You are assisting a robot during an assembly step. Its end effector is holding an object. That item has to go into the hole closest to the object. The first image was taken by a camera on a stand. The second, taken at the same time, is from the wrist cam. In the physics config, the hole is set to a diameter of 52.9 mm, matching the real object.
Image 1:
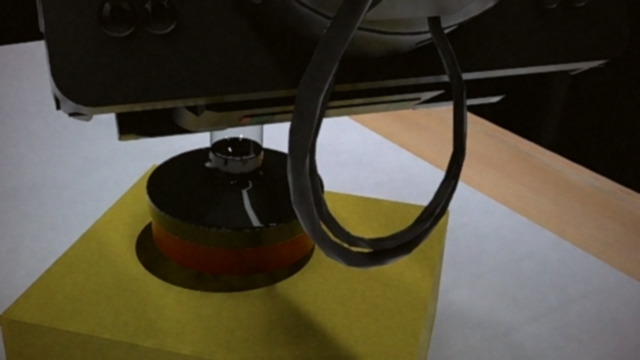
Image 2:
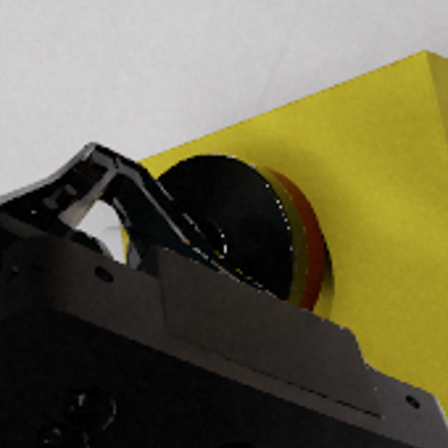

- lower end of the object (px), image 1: (235, 229)
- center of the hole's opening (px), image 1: (226, 241)
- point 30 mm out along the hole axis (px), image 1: (225, 150)
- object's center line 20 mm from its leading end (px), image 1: (236, 170)
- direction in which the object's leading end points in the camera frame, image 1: [-0.06, 0.88, 0.47]
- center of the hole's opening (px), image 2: (246, 285)
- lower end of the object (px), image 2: (242, 260)
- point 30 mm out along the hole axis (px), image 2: (167, 286)
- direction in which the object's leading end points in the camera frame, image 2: [0.69, 0.14, 0.71]
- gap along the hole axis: 1 mm
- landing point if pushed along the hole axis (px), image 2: (244, 260)
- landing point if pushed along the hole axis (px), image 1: (235, 231)

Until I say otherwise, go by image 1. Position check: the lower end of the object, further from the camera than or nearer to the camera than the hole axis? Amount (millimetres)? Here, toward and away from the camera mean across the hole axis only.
6 mm further

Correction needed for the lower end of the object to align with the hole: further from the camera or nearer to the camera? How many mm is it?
6 mm nearer

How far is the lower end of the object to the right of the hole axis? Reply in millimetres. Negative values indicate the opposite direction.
3

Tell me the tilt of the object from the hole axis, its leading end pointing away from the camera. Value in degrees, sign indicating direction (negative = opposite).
1

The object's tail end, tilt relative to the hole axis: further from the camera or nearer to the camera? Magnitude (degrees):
1 deg nearer

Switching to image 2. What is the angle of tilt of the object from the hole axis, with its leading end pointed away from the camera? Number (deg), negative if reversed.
1

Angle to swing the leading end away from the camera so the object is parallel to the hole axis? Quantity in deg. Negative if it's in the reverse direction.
-1
